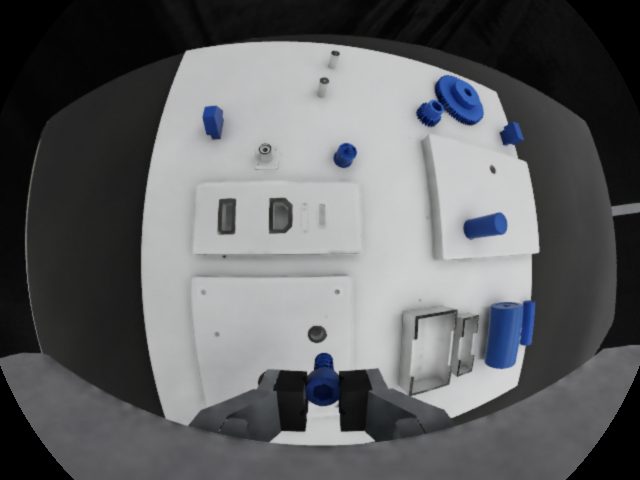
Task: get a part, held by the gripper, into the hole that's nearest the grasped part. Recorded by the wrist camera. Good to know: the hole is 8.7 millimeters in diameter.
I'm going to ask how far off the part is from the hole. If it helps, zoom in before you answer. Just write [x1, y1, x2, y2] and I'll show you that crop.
[280, 290, 400, 410]
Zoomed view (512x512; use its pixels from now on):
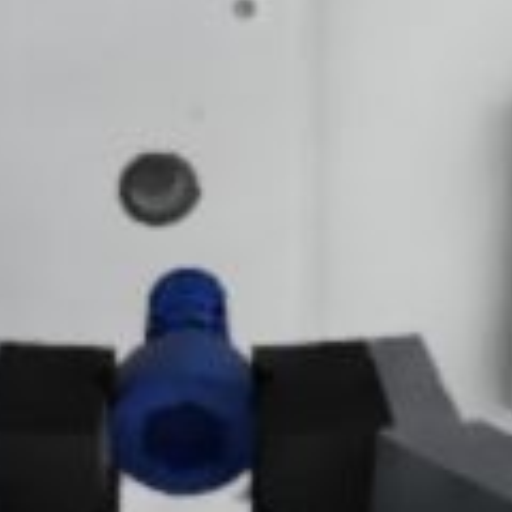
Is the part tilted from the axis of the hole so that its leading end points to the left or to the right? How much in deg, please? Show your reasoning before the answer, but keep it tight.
Leading end at (187, 299)
20 mm back along its center line: (185, 388)
If it were straight, that would be at (219, 385)
The difference has a component of 33.4 px to the left
At about 11.23 px/mm, that's 33.4 / 11.23 = 3.0 mm
Its rear end leans asin(3.0 / 20) = 9° that way, so its leading end points to the right
Answer: 9 degrees right
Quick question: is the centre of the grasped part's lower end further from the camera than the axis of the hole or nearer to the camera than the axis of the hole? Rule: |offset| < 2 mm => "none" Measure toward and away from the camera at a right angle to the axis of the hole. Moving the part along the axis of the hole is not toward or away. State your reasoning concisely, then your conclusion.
Leading end at (187, 299), hole at (158, 189)
Gap along the axis ≈ 52.6 mm
Pushed straight in, it lands at (139, 166)
Its miss has a component of 28.0 px nearer to the camera
Scale that way ≈ 5.93 px/mm
Offset = 28.0 / 5.93 = 4.7 mm
Answer: Nearer
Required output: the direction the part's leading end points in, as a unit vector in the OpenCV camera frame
[0.03, 0.08, 1.00]
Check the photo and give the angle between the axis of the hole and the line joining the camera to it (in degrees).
19
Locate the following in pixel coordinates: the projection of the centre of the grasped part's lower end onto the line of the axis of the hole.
(214, 330)
